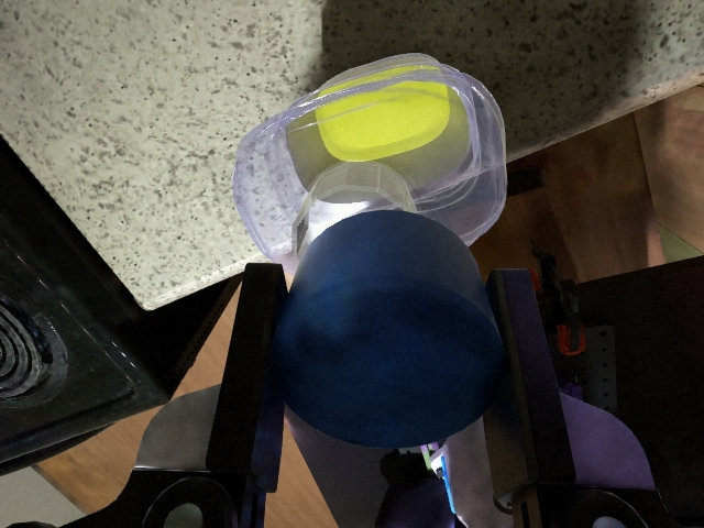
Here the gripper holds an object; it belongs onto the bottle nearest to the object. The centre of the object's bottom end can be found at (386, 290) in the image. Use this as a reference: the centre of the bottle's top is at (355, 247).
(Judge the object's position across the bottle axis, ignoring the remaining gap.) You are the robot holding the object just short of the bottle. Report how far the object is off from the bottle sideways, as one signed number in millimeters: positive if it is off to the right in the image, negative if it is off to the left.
+8.5 mm
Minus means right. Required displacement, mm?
8.5 mm
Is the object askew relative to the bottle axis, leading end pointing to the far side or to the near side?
Near side
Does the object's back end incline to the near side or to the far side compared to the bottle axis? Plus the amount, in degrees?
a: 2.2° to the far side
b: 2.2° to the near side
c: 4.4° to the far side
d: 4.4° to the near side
c
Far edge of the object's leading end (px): (379, 358)
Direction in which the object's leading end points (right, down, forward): [0.07, -0.53, 0.84]
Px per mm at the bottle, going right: 3.6
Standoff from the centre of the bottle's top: 22.7 mm
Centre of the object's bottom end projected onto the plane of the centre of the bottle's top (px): (386, 247)
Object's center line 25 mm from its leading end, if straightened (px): (386, 364)
